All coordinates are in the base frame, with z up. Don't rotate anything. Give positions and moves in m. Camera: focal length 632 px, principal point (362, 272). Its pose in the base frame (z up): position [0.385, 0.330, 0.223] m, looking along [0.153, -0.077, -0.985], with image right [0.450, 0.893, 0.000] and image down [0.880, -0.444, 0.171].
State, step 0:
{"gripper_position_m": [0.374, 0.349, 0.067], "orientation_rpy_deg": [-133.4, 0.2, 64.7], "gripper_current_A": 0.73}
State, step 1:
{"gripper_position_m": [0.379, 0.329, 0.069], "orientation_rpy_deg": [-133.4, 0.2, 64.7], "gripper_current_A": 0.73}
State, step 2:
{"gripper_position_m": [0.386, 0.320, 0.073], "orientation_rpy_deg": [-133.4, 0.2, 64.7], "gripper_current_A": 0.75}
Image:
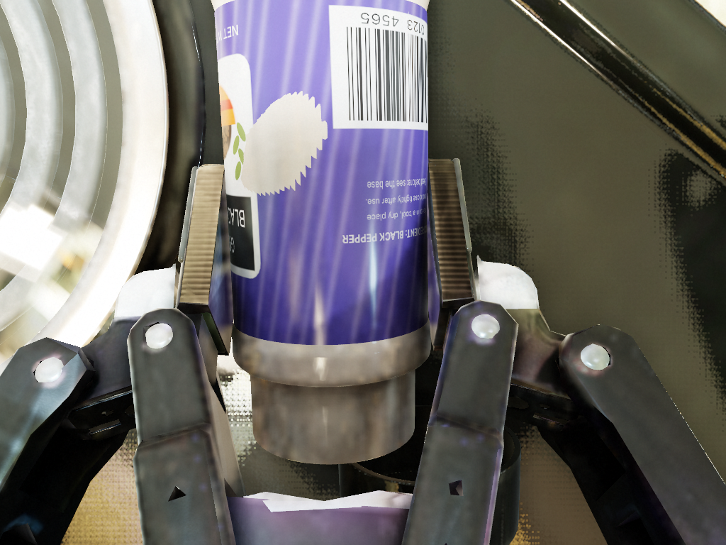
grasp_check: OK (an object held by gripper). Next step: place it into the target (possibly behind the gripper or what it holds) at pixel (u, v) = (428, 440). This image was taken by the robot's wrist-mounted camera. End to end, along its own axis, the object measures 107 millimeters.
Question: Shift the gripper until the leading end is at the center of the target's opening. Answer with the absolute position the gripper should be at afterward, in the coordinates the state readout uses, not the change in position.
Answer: [0.400, 0.338, 0.070]
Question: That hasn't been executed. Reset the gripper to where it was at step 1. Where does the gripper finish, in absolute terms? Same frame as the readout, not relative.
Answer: [0.379, 0.329, 0.069]
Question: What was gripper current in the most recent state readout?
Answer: 0.75 A
